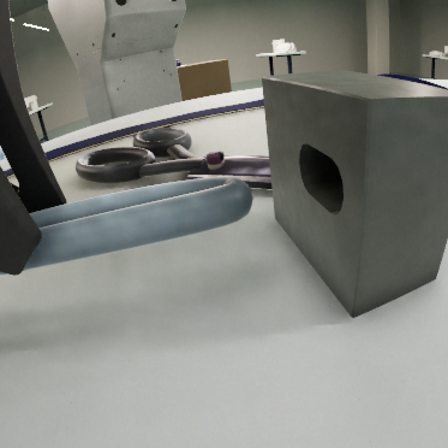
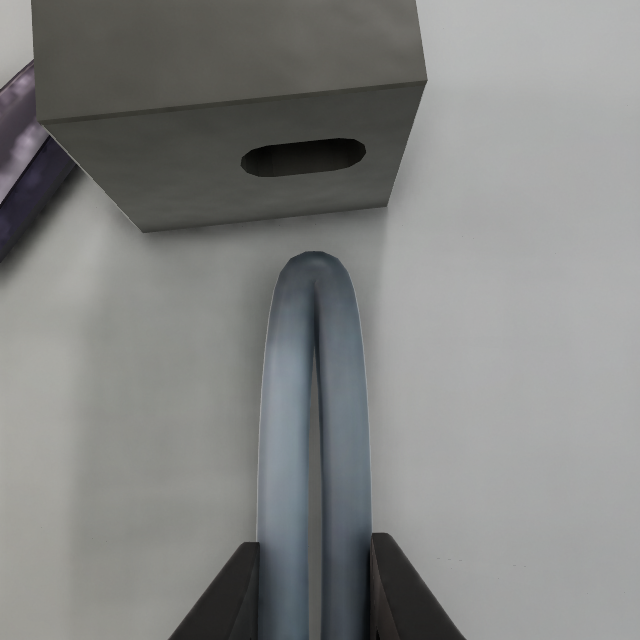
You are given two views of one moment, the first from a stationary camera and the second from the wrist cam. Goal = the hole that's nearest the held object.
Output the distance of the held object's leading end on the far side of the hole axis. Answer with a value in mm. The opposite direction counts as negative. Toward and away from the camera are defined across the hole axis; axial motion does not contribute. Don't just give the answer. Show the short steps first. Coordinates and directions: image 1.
Image 1: leading end at (252, 195), hole at (318, 177)
Image 2: leading end at (314, 252), hole at (303, 158)
Let g be the gap along the axis, d the offset away from image 1's camera, and s the offset downward in image 1
s ≈ 0.5 mm
In image 1 it looks 16.9 mm out along the axis: 0.9 g + 0.43 d = 16.9
In image 2 it looks -0.1 mm across the axis (right is positive): -0.9 d + 0.43 s = -0.1
Solving: g = 18.6 mm, d = 0.4 mm
Answer: 0.4

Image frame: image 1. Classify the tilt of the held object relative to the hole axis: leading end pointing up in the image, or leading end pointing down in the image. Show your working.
Leading end at (252, 195)
50 mm back along its center line: (63, 231)
If it were straight, that would be at (60, 250)
The difference has a component of 17.7 px up in the image
At about 4.03 px/mm, that's 17.7 / 4.03 = 4.4 mm
Its back end leans asin(4.4 / 50) = 5° that way, so its leading end points down in the image
Answer: Down

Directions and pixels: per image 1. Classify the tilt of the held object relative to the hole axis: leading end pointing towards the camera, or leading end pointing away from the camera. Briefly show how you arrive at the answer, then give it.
Leading end at (252, 195)
50 mm back along its center line: (63, 231)
If it were straight, that would be at (60, 250)
The difference has a component of 5.8 px away from the camera
At about 1.49 px/mm, that's 5.8 / 1.49 = 3.9 mm
Its back end leans asin(3.9 / 50) = 4° that way, so its leading end points towards the camera
Answer: Towards
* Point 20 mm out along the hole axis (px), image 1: (246, 195)
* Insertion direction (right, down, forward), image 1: [0.92, -0.27, 0.27]
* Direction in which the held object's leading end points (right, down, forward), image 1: [0.96, -0.18, 0.21]
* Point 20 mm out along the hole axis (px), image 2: (315, 258)
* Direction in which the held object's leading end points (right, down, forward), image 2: [0.00, -0.98, 0.20]
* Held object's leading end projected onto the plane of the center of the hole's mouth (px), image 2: (303, 159)
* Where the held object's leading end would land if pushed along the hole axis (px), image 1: (318, 179)
